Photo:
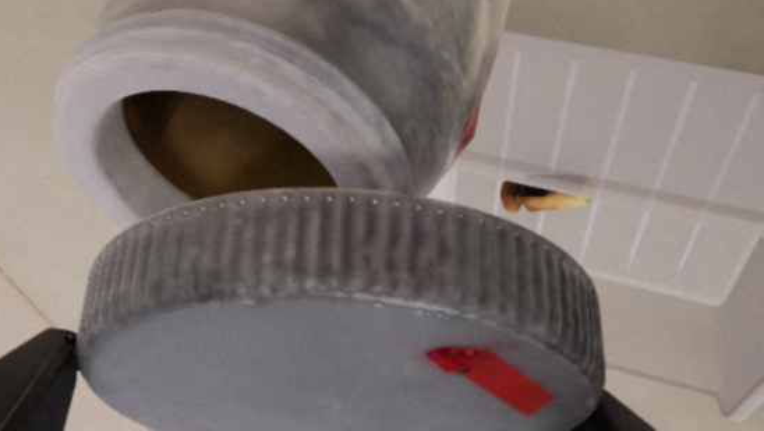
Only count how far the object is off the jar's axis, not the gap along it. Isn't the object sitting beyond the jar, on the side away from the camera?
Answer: No
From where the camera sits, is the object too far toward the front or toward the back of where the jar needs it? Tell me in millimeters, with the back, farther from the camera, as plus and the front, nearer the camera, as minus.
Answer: -9 mm
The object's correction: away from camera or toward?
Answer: Away from the camera.
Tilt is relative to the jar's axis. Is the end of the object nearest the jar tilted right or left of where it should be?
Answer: left
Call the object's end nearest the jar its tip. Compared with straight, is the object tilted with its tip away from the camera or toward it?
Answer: It's tilted with its tip toward the camera.
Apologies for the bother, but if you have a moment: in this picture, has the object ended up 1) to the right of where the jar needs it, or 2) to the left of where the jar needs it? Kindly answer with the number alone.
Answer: 1
